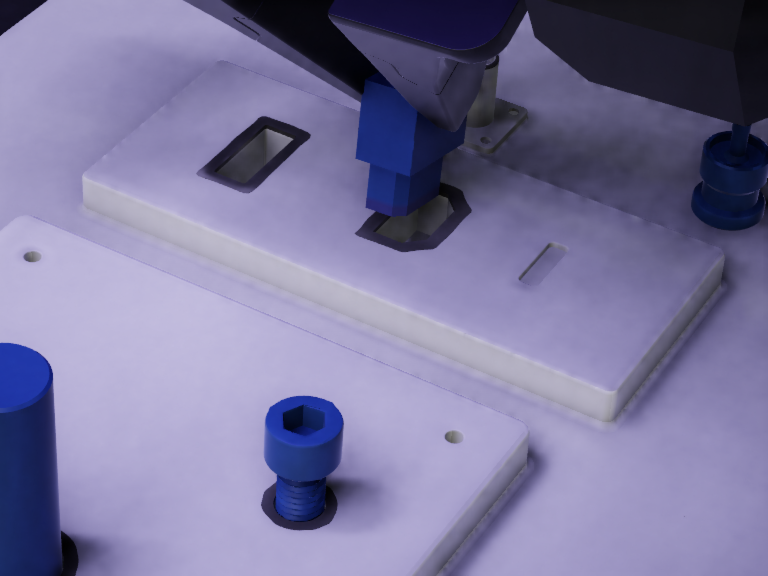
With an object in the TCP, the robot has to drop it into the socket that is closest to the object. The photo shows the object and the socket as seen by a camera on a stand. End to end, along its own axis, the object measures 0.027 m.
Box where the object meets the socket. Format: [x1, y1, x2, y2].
[340, 90, 540, 290]
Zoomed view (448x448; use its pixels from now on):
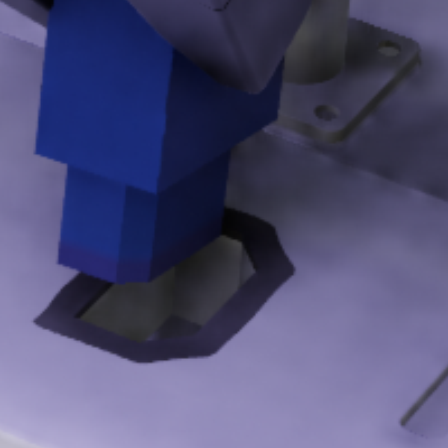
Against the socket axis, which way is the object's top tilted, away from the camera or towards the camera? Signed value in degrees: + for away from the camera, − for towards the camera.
12
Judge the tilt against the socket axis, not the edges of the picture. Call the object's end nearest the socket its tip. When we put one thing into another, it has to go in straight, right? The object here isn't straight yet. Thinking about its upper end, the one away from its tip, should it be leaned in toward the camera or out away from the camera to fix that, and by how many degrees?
In toward the camera, 12 degrees.
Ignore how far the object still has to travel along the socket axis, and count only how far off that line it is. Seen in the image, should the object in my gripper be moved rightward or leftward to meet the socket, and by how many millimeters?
Rightward, 2.9 mm
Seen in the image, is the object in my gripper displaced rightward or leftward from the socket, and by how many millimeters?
Leftward, 2.9 mm
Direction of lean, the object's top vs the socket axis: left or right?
right
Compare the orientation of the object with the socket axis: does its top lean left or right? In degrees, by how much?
2° right
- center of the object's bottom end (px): (145, 246)
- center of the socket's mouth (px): (176, 280)
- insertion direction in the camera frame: [-0.05, 0.77, 0.63]
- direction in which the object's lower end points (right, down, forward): [-0.09, 0.89, 0.45]
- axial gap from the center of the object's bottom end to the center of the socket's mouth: 2.9 mm
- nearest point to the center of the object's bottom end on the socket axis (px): (178, 253)
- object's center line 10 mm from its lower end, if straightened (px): (151, 152)
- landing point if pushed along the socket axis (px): (143, 273)
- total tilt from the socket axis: 13°
